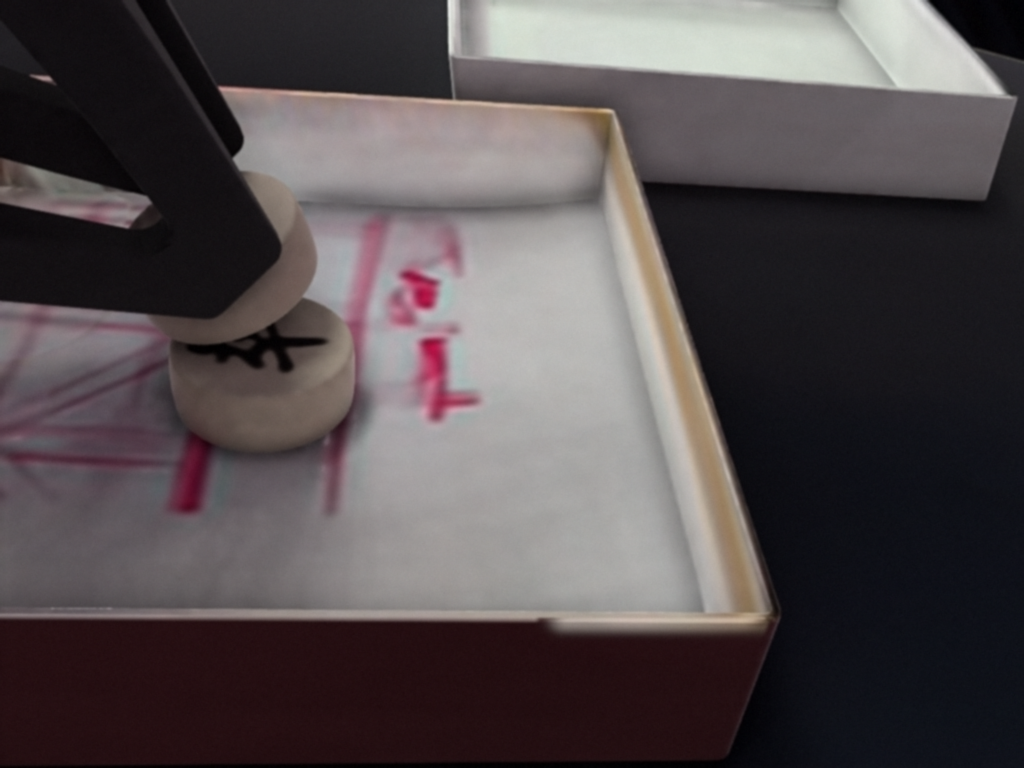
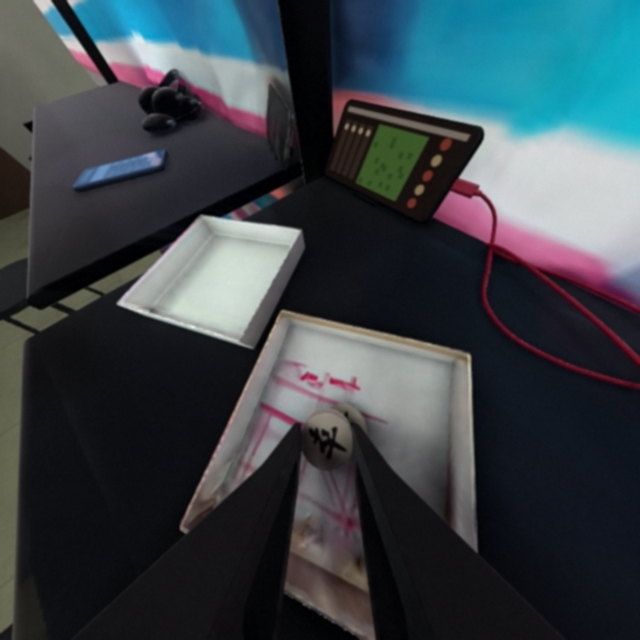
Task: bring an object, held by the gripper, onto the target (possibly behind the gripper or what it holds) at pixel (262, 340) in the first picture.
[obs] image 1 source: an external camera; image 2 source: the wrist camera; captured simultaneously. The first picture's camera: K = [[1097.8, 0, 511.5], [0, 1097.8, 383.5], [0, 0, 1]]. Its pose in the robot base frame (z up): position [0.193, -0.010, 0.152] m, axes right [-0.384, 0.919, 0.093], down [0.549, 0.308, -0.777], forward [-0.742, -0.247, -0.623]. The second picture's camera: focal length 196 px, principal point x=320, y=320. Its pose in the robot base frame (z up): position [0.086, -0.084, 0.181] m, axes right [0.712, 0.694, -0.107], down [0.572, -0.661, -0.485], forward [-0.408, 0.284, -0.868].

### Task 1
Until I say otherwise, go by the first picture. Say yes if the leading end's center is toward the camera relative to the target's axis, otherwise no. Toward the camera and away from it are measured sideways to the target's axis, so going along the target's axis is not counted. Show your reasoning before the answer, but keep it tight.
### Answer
Leading end at x=233, y=281, target at x=262, y=340
Gap along the axis ≈ 4.9 mm
Pushed straight on, it lands at x=235, y=308
Its miss has a component of 33.3 px away from the camera
Scale that way ≈ 3.97 px/mm
Offset = 33.3 / 3.97 = 8.4 mm
Answer: No

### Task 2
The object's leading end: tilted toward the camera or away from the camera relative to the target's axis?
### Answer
Away

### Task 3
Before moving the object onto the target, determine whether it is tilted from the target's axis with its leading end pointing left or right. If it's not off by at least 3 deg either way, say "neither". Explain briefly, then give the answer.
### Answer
Leading end at x=233, y=281
10 mm back along its center line: x=207, y=230
If it were straight, that would be at x=228, y=222
The difference has a component of 22.0 px left
At about 7.31 px/mm, that's 22.0 / 7.31 = 3.0 mm
Its rear end leans asin(3.0 / 10) = 17° that way, so its leading end points right
Answer: Right

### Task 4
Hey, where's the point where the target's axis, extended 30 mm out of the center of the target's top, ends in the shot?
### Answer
x=250, y=153

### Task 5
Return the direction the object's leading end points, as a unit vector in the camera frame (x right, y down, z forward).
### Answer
[0.18, 0.65, 0.74]

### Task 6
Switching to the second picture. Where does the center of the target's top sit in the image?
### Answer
x=343, y=428

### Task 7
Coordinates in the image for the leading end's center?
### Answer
x=327, y=433

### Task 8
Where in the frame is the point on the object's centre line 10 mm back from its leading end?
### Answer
x=326, y=441

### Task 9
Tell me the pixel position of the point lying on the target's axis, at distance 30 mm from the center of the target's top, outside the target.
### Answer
x=342, y=428

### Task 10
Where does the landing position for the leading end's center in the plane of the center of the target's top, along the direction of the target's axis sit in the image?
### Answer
x=327, y=433

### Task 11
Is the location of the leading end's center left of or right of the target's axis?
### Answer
Left

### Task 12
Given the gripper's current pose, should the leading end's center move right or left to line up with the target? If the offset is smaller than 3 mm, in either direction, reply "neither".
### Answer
Right
